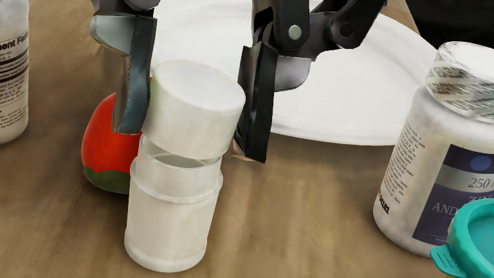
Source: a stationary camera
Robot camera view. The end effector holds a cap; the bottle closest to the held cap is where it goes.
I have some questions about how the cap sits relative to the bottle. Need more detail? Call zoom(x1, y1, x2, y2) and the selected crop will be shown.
zoom(80, 10, 260, 190)
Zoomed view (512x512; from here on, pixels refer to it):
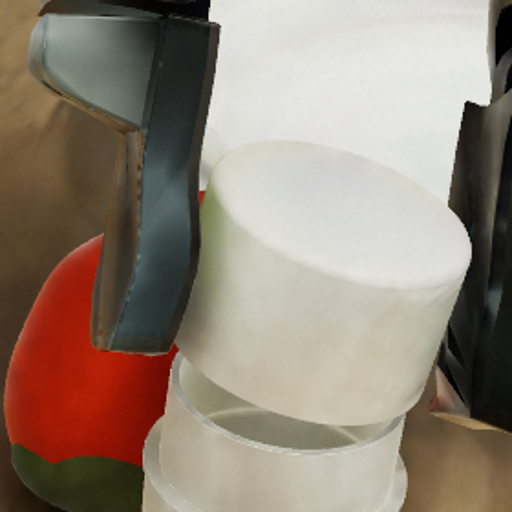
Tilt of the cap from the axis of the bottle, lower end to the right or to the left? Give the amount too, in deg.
9° left
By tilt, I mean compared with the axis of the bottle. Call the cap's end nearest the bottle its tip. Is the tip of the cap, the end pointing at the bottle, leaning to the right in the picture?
No
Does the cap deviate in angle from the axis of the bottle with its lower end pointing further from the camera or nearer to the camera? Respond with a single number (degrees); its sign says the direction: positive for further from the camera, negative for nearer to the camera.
-1
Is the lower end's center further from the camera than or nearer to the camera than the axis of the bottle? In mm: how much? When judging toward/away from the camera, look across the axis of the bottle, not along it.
0 mm
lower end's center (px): [296, 344]
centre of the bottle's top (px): [290, 382]
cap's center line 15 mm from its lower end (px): [333, 239]
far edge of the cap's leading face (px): [306, 280]
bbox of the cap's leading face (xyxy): [165, 269, 424, 426]
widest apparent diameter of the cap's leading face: 270 px
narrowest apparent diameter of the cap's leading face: 136 px
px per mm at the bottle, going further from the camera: 4.4
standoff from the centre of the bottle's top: 5 mm
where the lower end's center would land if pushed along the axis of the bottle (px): [291, 380]
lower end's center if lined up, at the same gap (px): [295, 346]
